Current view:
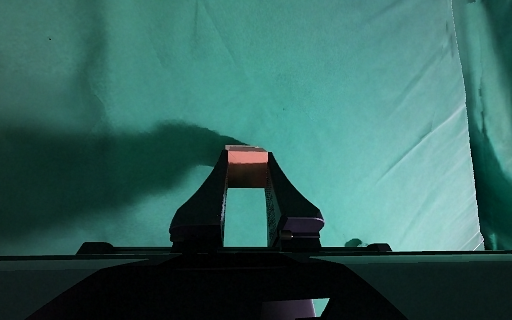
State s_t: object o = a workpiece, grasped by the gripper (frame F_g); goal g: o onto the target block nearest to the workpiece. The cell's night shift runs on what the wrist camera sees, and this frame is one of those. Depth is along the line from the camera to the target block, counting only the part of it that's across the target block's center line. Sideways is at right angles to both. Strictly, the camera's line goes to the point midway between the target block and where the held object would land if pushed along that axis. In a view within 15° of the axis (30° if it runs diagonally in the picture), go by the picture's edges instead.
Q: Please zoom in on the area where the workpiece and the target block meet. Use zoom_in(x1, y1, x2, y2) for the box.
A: zoom_in(210, 110, 310, 210)
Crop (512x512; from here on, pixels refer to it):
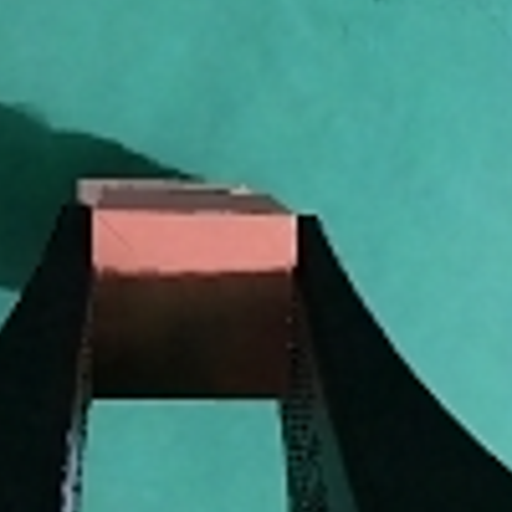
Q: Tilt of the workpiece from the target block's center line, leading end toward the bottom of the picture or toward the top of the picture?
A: up
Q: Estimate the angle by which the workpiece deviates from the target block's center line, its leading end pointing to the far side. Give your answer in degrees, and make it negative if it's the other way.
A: 10
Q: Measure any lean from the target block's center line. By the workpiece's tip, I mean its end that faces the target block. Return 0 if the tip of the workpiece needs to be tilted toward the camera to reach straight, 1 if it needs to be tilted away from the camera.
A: 0
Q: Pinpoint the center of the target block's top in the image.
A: (179, 265)
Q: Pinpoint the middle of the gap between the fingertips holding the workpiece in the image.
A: (188, 248)
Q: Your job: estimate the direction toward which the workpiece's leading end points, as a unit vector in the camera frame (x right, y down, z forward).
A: [-0.10, -0.19, 0.98]
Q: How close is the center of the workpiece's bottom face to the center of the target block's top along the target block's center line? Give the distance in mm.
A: Unclear at this size: probably 0 to 17 mm. A closer look would help.
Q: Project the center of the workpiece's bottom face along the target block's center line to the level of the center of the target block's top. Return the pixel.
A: (179, 265)
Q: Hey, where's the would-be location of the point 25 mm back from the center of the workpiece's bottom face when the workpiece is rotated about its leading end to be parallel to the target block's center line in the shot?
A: (226, 293)
